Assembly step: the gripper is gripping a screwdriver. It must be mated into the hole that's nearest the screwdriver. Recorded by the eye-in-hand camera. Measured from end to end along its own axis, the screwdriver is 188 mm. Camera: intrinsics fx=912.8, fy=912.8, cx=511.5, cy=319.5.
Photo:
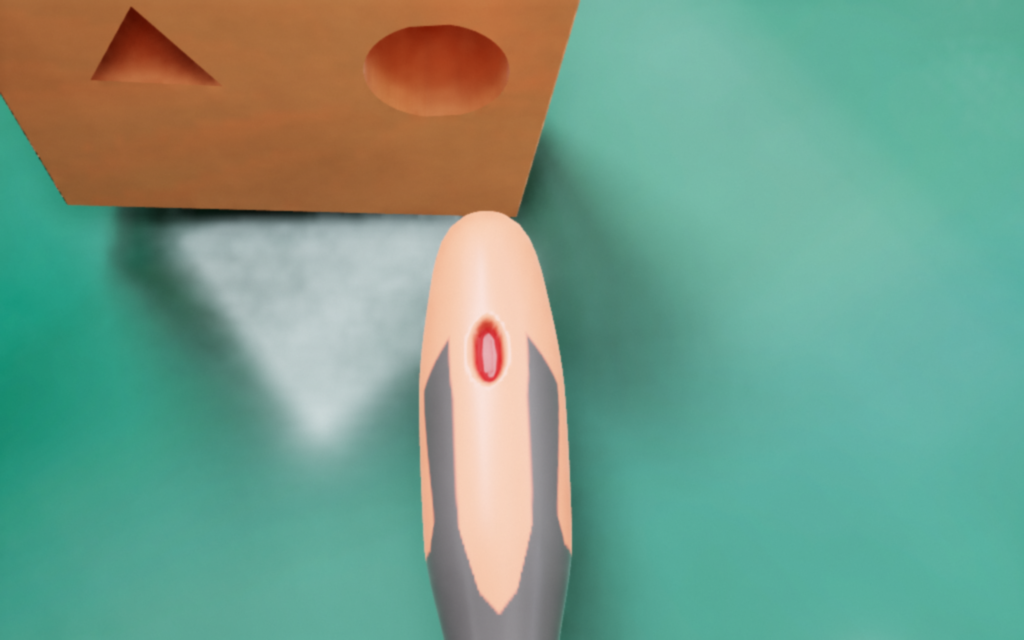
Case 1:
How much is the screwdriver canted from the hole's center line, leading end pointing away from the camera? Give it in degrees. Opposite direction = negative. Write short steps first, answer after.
Leading end at [484, 216]
50 mm back along its center line: [496, 488]
If it were straight, that would be at [495, 488]
The difference has a component of 0.5 px towards the camera
At about 1.36 px/mm, that's 0.5 / 1.36 = 0.4 mm
Its rear end leans asin(0.4 / 50) = 0° that way
Final answer: 0

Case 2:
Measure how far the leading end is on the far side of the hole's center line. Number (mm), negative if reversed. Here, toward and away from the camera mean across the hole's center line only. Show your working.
Leading end at [484, 216], hole at [437, 73]
Gap along the axis ≈ 27.8 mm
Pushed straight in, it lands at [479, 91]
Its miss has a component of 18.1 px away from the camera
Scale that way ≈ 3.29 px/mm
Offset = 18.1 / 3.29 = 5.5 mm
Final answer: 5.5

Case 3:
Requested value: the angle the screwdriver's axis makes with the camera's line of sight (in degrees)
60°
